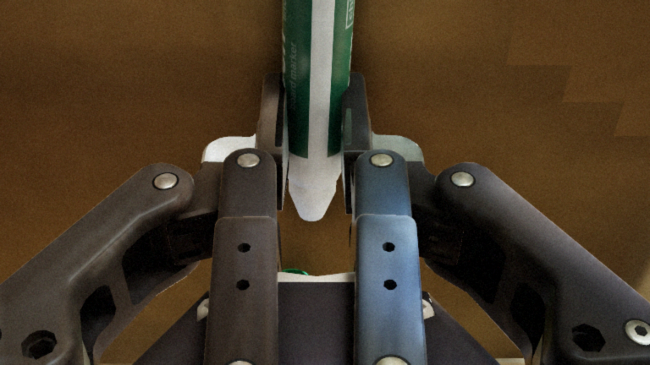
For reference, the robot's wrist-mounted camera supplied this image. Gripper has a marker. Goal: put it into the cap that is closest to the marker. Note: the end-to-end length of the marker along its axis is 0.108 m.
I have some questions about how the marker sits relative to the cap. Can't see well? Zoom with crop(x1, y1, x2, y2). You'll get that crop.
crop(120, 25, 460, 365)
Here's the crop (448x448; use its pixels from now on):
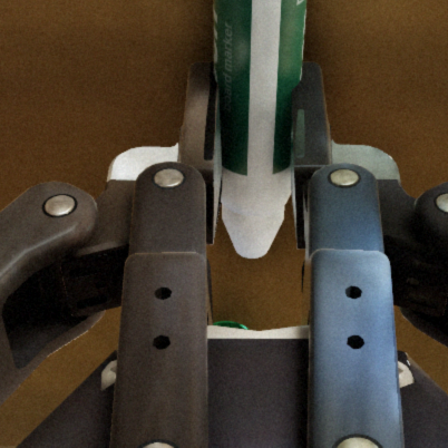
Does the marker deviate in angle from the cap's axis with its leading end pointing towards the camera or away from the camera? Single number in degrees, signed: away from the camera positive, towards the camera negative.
1.2
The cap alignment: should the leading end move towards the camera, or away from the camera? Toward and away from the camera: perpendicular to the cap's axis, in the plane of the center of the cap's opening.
Away
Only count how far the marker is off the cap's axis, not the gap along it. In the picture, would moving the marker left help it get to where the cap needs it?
Yes
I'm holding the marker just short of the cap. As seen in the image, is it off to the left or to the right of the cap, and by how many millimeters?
To the right, 6.4 mm
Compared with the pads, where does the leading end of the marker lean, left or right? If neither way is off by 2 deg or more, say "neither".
neither
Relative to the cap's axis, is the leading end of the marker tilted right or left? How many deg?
0.6 deg left
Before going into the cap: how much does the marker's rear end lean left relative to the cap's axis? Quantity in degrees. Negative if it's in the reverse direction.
-0.6
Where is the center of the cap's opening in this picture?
x=225, y=342
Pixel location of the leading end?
x=251, y=247
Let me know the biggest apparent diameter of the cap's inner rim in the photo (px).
55
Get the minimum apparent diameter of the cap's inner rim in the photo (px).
41
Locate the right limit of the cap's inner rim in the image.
x=253, y=342
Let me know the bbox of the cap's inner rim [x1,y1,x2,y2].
[197, 322, 252, 363]
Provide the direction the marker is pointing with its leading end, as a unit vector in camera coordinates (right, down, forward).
[-0.04, 0.77, 0.64]
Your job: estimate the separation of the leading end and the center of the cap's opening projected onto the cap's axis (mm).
36.0
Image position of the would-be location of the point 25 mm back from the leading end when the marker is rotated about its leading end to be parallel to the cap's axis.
x=253, y=162
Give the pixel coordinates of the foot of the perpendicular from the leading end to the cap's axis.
x=225, y=239
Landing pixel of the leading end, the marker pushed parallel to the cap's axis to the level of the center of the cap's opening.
x=249, y=349
